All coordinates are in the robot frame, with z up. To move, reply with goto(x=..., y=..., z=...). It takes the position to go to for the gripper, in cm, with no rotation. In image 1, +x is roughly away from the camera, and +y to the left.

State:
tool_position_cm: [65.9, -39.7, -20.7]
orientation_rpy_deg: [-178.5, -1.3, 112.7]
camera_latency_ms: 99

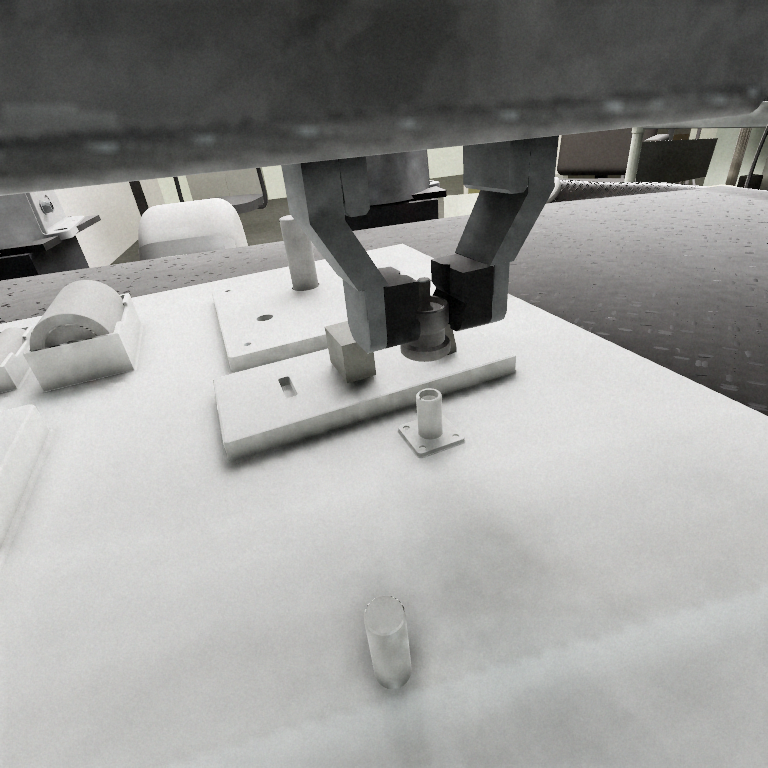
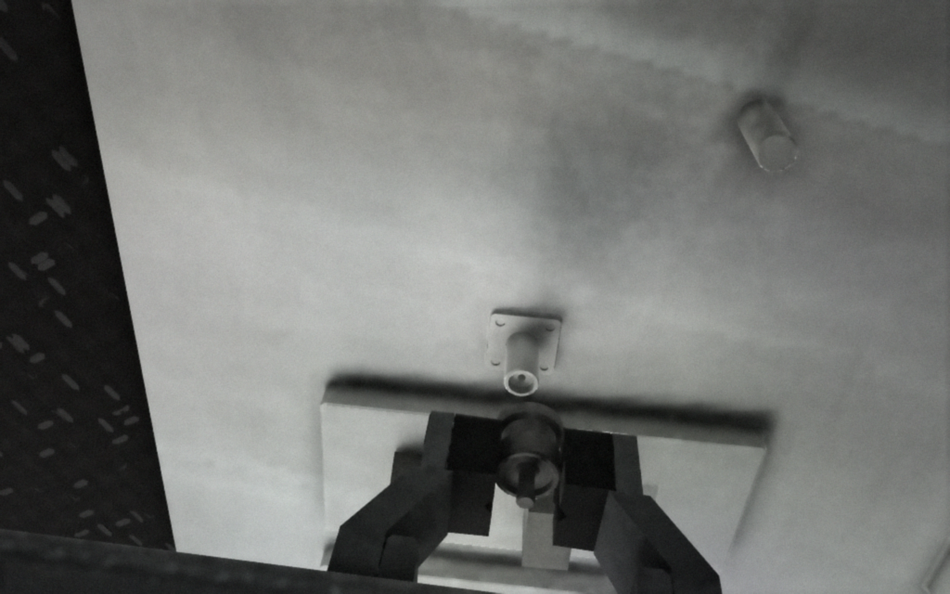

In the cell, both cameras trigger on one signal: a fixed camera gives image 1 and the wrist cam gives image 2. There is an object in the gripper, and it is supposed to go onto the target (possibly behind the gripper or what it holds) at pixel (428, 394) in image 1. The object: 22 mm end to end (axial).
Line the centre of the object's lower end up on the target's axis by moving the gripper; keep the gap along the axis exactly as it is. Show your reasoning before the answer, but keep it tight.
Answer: Now at [65.9, -39.7, -20.7]
Move by [0.3, -0.1, 0.0]
x: 65.9 + 0.3 = 66.2
y: -39.7 - 0.1 = -39.8
z: -20.7 + 0.0 = -20.7
Answer: goto(x=66.2, y=-39.8, z=-20.7)

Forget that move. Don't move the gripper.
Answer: goto(x=65.9, y=-39.7, z=-20.7)
